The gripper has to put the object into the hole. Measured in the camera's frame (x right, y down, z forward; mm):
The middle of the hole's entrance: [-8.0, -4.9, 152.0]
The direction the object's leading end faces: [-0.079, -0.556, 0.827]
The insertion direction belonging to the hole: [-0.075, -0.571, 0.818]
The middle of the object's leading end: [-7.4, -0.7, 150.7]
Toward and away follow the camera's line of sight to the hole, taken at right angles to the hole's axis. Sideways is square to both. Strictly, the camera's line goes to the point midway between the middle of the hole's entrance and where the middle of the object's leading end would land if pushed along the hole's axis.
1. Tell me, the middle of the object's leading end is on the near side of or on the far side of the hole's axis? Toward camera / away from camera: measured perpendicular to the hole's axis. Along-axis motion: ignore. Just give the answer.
Far side
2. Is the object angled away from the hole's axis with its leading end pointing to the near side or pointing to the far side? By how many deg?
1.0° to the far side
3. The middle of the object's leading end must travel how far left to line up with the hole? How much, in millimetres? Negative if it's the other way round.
0
